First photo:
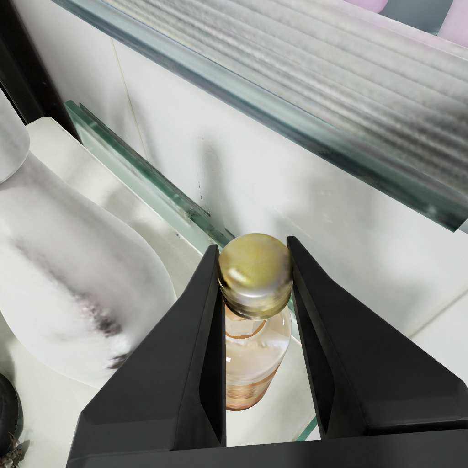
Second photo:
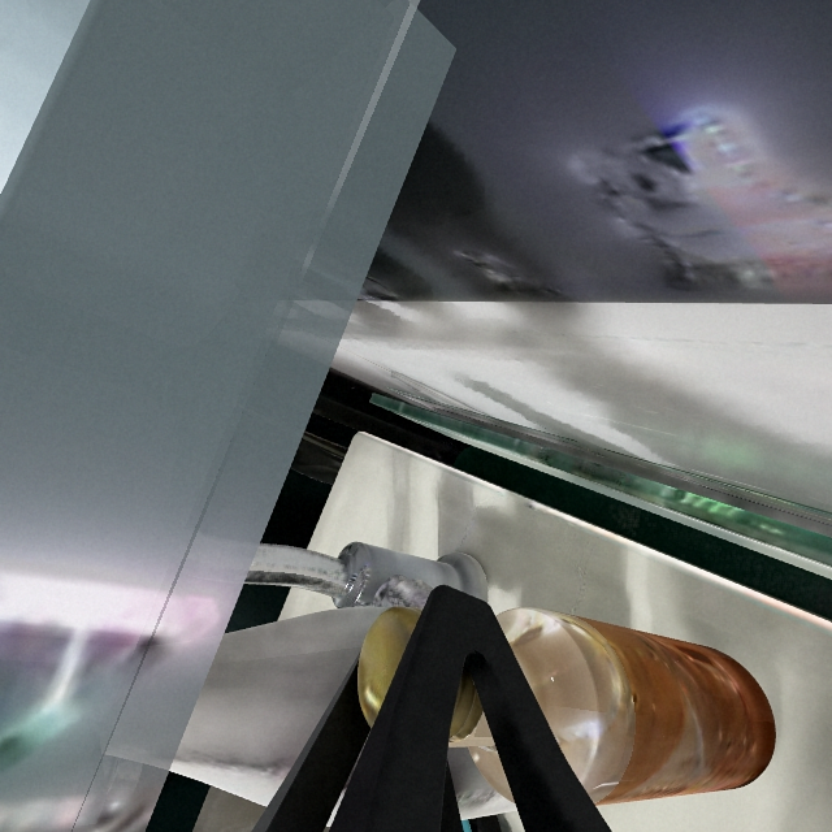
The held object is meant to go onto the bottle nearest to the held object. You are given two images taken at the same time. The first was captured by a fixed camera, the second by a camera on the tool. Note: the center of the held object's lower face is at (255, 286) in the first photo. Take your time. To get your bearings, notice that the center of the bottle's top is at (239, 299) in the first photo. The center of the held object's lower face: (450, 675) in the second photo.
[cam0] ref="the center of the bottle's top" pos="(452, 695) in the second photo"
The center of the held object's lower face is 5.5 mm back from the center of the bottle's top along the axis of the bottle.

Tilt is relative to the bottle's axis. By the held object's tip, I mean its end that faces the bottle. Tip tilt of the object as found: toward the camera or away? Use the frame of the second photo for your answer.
As found, the tip is tilted 5° toward the camera.

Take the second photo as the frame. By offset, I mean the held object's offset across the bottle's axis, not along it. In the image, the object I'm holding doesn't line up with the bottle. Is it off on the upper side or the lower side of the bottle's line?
upper

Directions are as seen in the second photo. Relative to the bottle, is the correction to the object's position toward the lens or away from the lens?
Away from the lens

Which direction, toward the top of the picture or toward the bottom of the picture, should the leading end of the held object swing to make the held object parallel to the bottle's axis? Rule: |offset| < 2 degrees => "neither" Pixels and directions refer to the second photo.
neither

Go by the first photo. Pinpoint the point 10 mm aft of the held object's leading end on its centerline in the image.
(254, 274)

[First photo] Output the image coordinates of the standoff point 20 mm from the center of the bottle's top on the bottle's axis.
(240, 276)

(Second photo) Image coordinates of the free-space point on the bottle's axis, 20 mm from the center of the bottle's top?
(385, 691)

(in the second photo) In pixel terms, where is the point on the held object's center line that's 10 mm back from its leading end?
(415, 672)

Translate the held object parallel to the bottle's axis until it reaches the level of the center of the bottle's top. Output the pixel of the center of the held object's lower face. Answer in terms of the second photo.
(467, 676)

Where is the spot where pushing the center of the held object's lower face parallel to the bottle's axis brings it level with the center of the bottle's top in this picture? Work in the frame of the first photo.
(255, 292)
